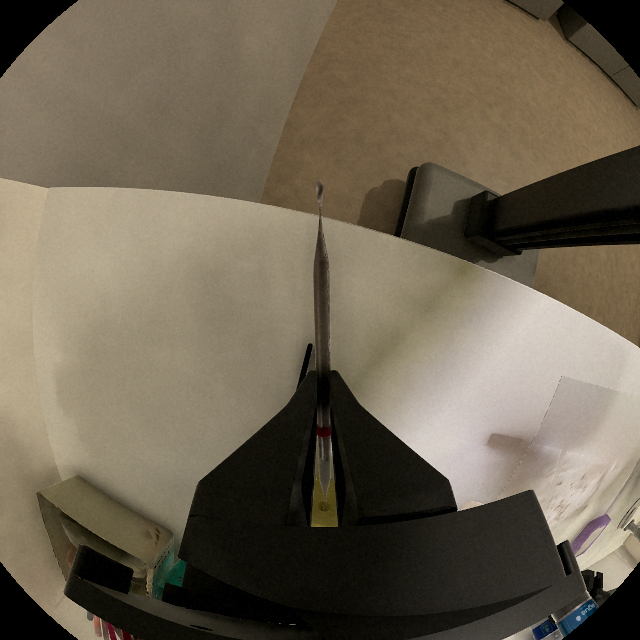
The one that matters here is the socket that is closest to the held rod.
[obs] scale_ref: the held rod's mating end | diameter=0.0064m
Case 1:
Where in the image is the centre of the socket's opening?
(324, 506)

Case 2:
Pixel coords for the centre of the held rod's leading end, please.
(325, 510)

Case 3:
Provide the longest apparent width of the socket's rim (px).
14

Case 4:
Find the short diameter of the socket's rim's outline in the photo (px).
9

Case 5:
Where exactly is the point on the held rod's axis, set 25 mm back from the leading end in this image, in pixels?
(325, 487)

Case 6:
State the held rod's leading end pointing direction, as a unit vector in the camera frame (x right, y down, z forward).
[0.02, 0.96, 0.29]

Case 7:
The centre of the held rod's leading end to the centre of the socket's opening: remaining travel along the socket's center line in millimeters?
3.0 mm

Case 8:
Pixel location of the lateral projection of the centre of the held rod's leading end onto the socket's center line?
(325, 503)

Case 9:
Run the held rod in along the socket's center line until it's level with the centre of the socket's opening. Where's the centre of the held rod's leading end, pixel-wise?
(324, 513)

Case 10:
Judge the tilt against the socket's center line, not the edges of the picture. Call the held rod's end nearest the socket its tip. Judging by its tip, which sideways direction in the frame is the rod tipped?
Right

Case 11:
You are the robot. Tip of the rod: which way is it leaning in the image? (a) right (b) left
a

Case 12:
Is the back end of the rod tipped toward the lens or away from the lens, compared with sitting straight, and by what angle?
Toward the lens, 11°

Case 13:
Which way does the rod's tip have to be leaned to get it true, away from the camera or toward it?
Toward

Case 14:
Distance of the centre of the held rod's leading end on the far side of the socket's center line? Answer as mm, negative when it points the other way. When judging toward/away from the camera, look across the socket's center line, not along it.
-5.9

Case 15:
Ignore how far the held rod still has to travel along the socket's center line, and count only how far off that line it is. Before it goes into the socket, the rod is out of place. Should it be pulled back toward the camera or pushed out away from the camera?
Pushed out
